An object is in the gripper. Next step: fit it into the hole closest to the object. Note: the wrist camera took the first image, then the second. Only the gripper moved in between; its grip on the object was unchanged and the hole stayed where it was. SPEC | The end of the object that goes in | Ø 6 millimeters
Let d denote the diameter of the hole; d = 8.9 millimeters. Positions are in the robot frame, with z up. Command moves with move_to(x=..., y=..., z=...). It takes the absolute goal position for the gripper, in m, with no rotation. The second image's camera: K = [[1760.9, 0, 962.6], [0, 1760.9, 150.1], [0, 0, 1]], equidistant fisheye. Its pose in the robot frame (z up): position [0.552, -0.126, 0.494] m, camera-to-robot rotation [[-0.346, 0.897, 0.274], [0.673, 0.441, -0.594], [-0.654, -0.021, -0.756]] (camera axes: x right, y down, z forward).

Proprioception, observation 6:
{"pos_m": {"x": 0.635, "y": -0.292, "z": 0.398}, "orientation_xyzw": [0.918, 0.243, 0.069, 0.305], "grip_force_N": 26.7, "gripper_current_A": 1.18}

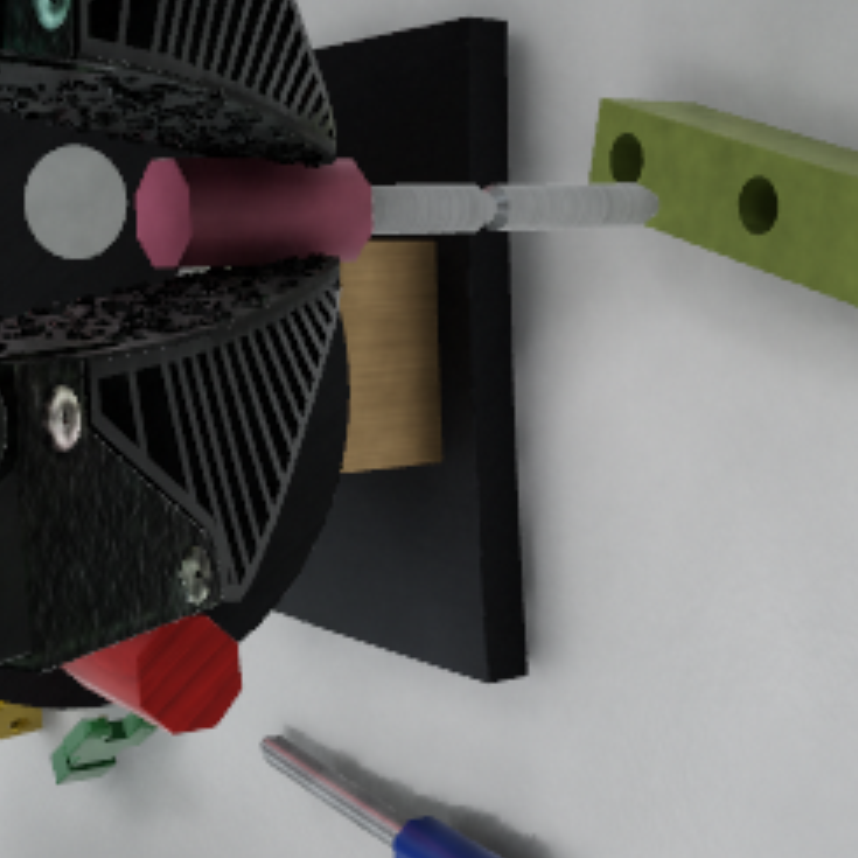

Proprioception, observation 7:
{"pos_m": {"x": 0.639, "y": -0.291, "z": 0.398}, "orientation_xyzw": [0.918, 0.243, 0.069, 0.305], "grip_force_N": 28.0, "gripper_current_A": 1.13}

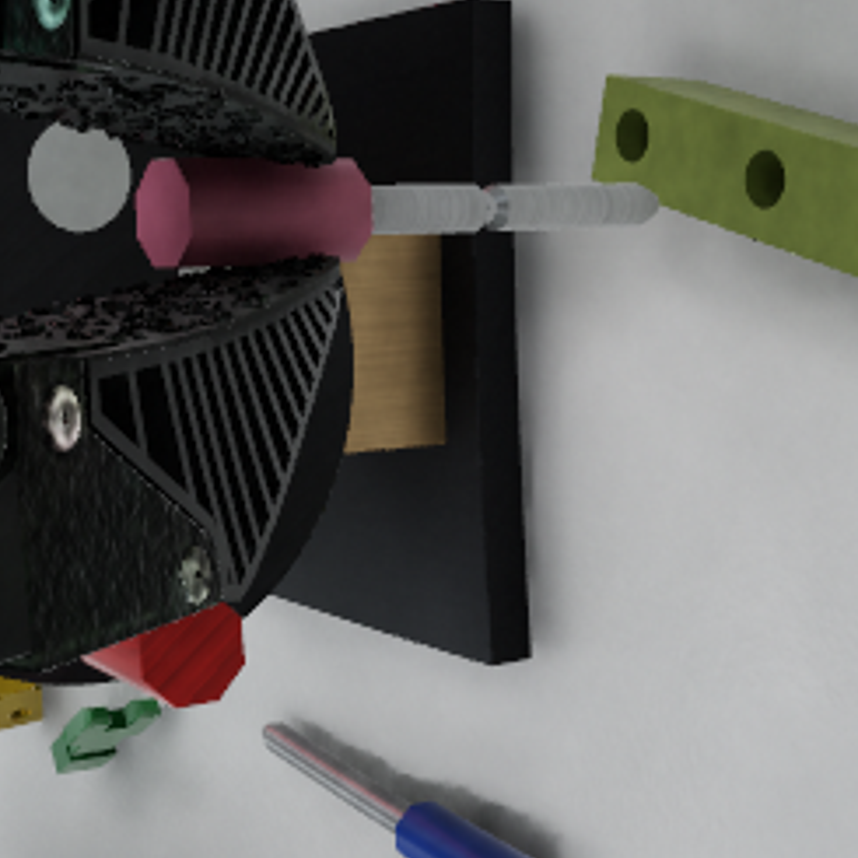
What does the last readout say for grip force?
28.0 N

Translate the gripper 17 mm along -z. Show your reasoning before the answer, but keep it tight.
Now at {"x": 0.639, "y": -0.291, "z": 0.398}
Move by {"x": 0.000, "y": 0.000, "z": -0.017}
x: 0.639 + 0.000 = 0.639
y: -0.291 + 0.000 = -0.291
z: 0.398 - 0.017 = 0.381
Answer: move_to(x=0.639, y=-0.291, z=0.381)

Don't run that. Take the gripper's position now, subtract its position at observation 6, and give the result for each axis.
{"x": 0.004, "y": 0.001, "z": 0.000}
